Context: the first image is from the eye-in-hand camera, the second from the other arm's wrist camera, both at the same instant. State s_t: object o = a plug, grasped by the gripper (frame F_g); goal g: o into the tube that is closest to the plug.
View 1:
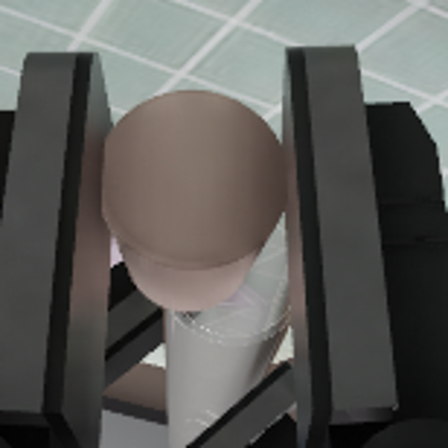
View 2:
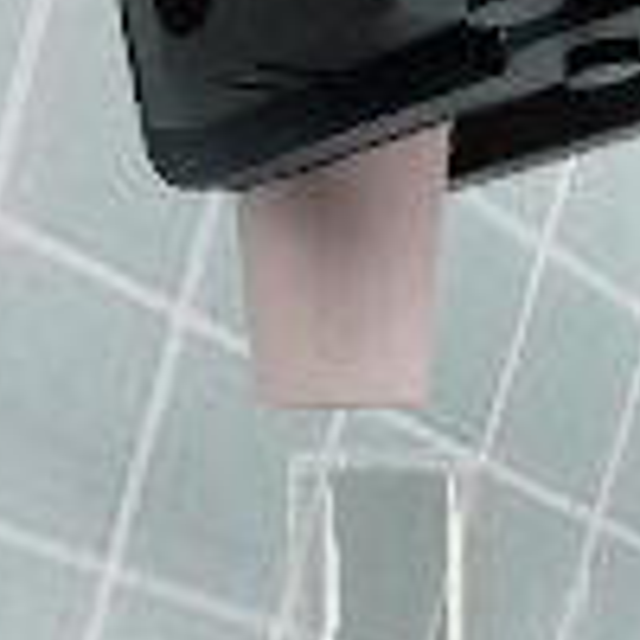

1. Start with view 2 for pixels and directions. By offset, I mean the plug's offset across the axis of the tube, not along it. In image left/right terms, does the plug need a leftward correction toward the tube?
No
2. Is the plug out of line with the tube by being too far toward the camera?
Yes
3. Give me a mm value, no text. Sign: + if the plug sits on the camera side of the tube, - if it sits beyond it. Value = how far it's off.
3.9
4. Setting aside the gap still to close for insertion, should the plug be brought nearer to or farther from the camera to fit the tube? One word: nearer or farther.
farther
